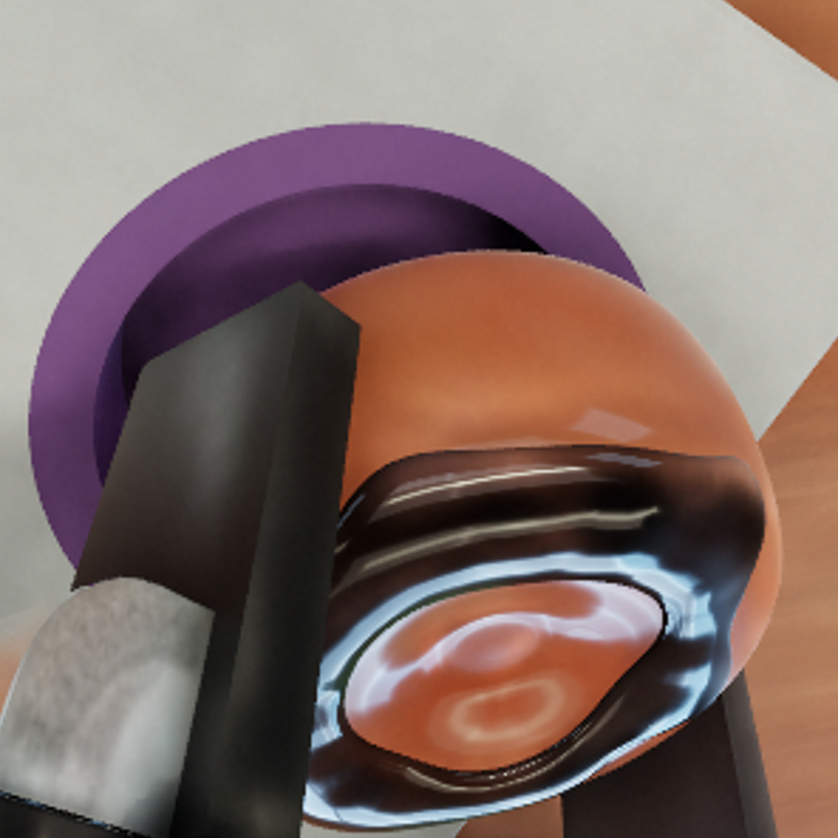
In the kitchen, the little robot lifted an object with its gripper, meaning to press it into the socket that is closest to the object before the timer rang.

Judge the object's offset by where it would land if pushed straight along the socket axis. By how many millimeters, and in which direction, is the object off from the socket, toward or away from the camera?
1.2 mm toward the camera

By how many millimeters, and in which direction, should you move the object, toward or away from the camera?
1.2 mm away from the camera

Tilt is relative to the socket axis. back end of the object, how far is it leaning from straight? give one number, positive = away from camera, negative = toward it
+16°

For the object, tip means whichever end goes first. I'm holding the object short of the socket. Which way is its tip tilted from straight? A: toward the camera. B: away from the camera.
A

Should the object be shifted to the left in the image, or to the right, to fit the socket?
It should be shifted to the left.
